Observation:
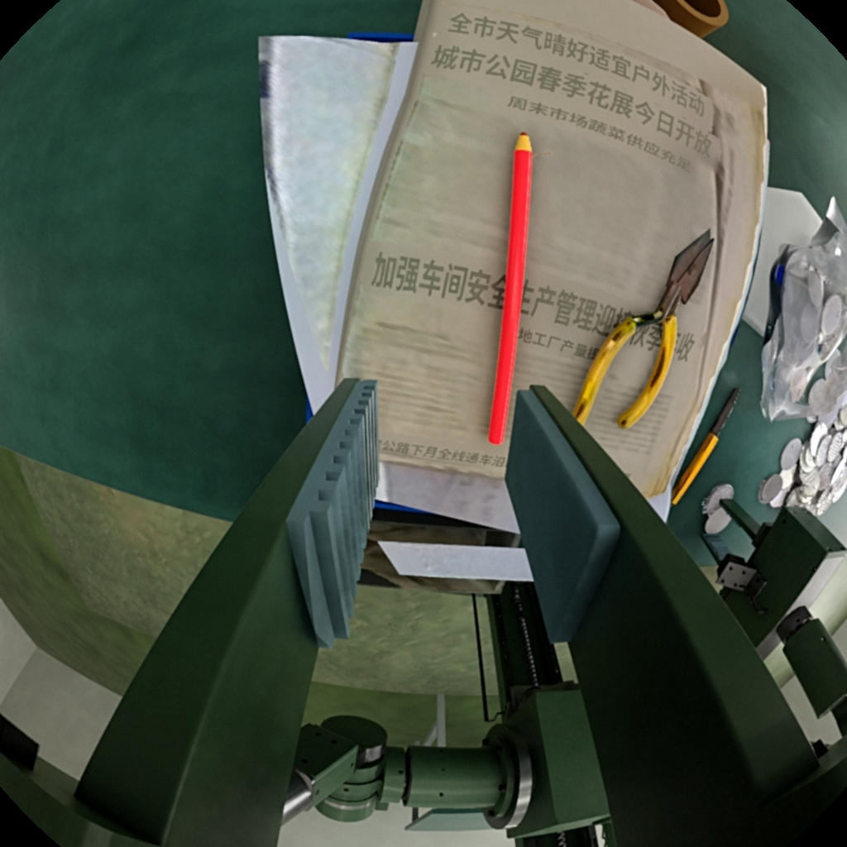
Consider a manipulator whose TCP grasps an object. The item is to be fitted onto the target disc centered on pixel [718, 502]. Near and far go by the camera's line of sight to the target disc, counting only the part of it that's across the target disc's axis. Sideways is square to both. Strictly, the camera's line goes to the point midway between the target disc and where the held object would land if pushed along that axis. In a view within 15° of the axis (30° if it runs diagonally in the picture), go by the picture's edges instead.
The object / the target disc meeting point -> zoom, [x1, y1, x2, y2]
[670, 460, 770, 560]
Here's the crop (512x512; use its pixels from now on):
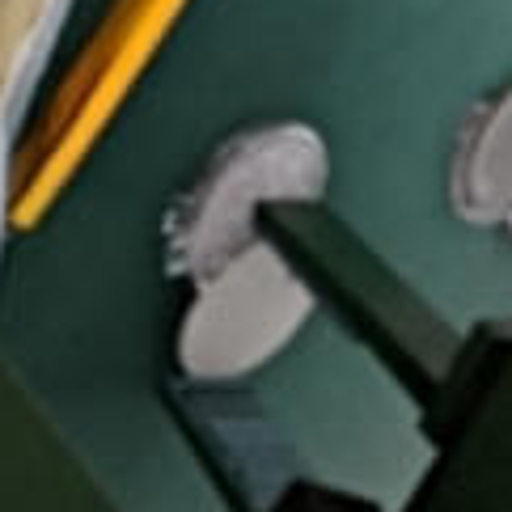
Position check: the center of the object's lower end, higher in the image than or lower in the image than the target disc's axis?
Lower
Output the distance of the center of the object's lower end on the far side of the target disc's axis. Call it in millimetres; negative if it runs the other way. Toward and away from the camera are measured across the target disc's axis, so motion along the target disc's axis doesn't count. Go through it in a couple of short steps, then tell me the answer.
Leading end at (246, 300), target disc at (248, 216)
Gap along the axis ≈ 2.1 mm
Pushed straight on, it lands at (241, 295)
Its miss has a component of 48.5 px further from the camera
Scale that way ≈ 2.34 px/mm
Offset = 48.5 / 2.34 = 20.7 mm
=> +20.7
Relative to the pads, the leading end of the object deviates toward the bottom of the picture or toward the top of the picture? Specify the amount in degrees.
Hard to tell from this view: probably between 15 degrees up and 71 degrees down. A closer look or another angle would help.
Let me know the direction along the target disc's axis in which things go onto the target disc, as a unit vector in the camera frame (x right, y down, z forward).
[0.01, -0.41, 0.91]
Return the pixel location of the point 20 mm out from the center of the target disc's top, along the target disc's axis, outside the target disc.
(296, 268)
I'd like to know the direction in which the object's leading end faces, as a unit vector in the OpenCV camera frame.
[0.02, -0.42, 0.91]
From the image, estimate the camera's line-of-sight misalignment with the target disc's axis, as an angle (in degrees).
55 degrees
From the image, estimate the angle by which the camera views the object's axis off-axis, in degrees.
57 degrees
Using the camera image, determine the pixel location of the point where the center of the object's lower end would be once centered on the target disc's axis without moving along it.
(253, 221)
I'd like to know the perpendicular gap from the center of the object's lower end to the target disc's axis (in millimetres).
24.6 mm
